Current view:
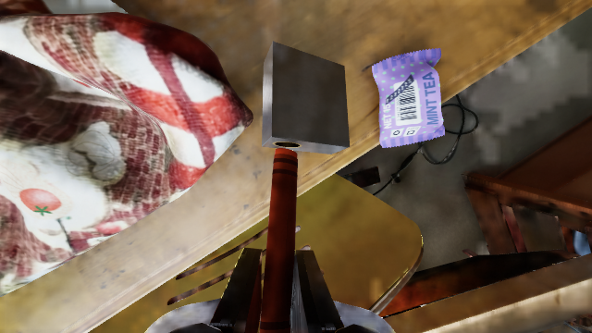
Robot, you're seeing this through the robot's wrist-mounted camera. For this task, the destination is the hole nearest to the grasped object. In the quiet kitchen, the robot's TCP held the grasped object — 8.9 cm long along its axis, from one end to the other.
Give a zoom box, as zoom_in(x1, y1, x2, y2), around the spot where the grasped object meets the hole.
zoom_in(230, 110, 370, 250)
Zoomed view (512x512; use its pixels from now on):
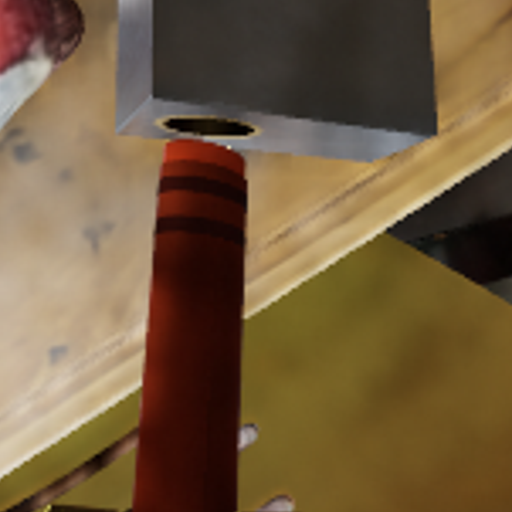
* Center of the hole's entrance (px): [209, 127]
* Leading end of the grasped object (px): [205, 151]
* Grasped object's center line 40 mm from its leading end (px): [187, 484]
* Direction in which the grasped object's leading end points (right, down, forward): [0.03, -0.92, 0.38]
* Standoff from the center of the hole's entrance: 4.2 mm
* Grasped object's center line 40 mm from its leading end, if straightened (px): [206, 479]
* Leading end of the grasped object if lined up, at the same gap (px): [209, 157]
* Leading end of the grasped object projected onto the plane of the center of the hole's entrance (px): [205, 120]
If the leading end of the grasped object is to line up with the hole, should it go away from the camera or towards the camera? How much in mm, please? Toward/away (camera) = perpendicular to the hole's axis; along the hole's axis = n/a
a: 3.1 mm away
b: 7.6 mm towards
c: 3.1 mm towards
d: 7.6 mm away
a
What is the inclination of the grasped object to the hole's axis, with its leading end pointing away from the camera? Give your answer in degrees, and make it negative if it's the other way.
11
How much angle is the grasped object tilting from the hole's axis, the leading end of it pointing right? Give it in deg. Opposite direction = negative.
3
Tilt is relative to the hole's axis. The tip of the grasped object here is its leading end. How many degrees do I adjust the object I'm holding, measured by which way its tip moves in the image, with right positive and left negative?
-3°
